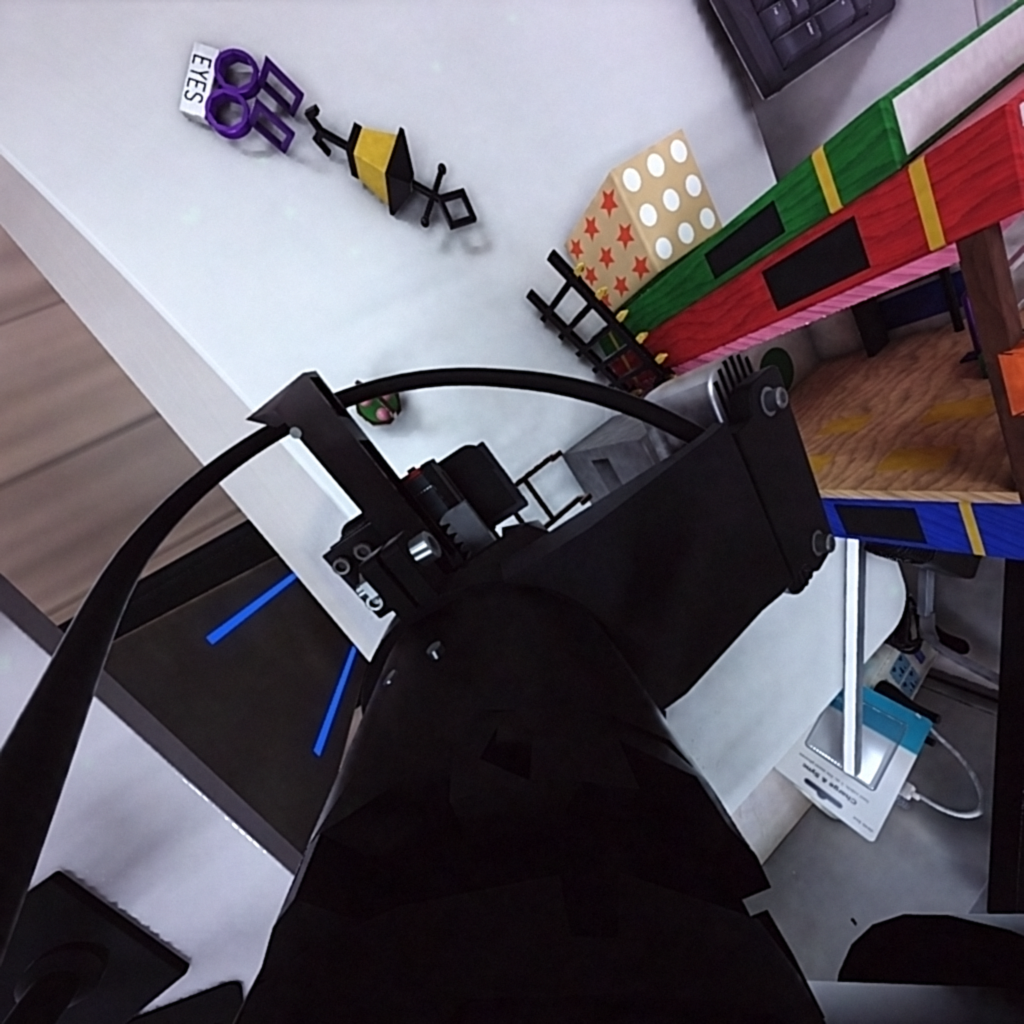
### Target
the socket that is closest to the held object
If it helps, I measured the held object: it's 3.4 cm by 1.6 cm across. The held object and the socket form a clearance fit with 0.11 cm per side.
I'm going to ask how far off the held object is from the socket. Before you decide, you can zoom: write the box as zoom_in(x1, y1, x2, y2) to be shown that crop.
zoom_in(450, 340, 690, 580)
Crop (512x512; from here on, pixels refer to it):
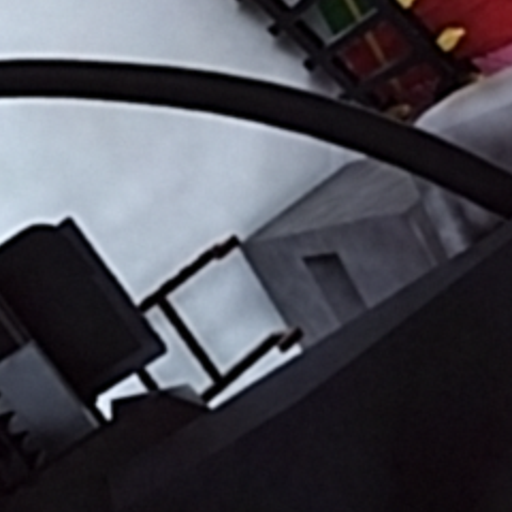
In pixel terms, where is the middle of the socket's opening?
x=348, y=307
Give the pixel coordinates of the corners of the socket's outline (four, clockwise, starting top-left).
x=301, y=257, x=336, y=252, x=397, y=359, x=359, y=355
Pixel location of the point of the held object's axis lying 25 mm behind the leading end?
x=193, y=341
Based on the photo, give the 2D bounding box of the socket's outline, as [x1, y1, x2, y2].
[301, 252, 397, 359]
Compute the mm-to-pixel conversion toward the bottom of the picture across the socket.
3.5
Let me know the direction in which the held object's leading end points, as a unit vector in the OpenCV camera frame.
[0.75, -0.61, 0.26]
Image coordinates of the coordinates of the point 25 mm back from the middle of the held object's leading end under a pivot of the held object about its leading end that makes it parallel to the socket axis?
x=190, y=341
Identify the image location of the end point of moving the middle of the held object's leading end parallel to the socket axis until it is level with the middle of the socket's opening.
x=308, y=250
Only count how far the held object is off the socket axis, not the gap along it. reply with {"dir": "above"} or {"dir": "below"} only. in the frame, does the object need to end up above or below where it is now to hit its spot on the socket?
{"dir": "below"}
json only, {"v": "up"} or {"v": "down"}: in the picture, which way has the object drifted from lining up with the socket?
{"v": "up"}
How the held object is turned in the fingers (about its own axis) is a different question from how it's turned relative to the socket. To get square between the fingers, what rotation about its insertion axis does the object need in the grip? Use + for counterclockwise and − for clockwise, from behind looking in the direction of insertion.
-5°
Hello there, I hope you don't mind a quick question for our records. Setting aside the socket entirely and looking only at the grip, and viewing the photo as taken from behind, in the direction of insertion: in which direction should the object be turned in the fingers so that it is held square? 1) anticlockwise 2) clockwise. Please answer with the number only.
2
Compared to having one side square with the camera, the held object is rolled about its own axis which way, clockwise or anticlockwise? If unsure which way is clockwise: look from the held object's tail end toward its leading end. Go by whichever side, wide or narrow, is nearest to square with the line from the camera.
Clockwise
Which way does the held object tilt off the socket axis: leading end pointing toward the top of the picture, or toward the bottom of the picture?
Up
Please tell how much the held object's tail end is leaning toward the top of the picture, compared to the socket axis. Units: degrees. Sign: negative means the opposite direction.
-2
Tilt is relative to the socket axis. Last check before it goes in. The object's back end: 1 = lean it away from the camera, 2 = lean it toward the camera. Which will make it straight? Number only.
1
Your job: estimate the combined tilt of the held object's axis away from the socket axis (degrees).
5
